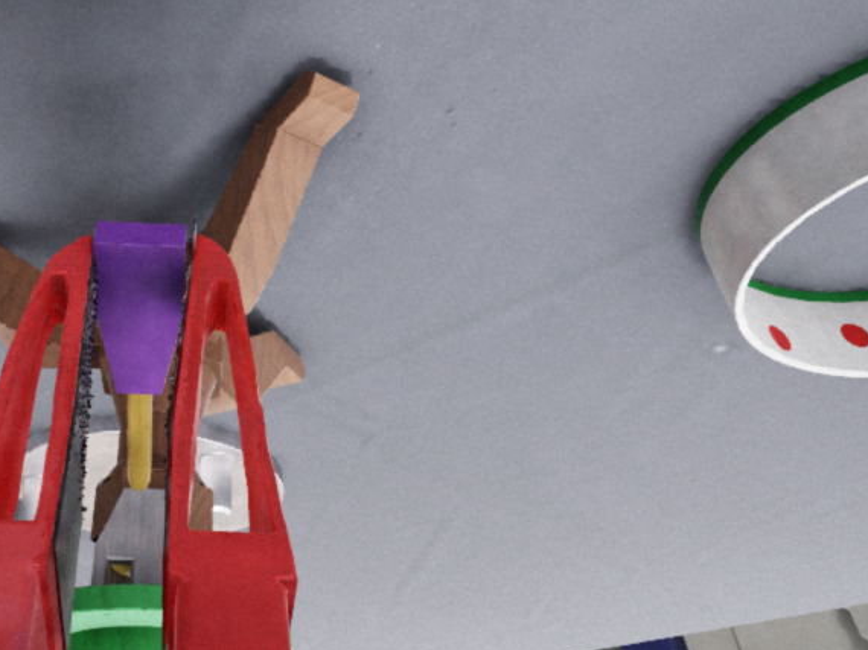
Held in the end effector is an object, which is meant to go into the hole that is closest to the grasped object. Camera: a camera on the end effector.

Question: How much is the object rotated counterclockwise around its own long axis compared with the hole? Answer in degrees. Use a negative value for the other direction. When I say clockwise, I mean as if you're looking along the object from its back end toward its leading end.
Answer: 1

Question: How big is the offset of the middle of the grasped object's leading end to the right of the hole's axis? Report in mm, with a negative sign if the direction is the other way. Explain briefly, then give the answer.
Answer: Leading end at x=139, y=482, hole at x=119, y=572
Gap along the axis ≈ 29.8 mm
Pushed straight in, it lands at x=144, y=530
Its miss has a component of 30.1 px right
Scale that way ≈ 4.16 px/mm
Offset = 30.1 / 4.16 = 7.2 mm
So: 7.2

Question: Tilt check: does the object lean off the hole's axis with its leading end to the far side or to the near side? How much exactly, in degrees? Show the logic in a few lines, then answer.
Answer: Leading end at x=139, y=482
50 mm back along its center line: x=140, y=327
If it were straight, that would be at x=129, y=372
The difference has a component of 45.3 px to the far side
At about 4.86 px/mm, that's 45.3 / 4.86 = 9.3 mm
Its back end leans asin(9.3 / 50) = 11° that way, so its leading end points to the near side
So: near side, 11°

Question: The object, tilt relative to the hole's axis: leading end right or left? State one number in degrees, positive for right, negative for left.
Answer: -4

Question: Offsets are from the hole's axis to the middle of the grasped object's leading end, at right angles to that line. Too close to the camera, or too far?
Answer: Too far.

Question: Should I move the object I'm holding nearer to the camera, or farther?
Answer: I should move it nearer.

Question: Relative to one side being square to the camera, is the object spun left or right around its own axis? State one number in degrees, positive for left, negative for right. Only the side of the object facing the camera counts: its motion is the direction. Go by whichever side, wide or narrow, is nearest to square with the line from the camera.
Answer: 4
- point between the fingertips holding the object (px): x=140, y=251
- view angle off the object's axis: 33°
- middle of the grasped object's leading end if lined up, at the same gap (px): x=111, y=527
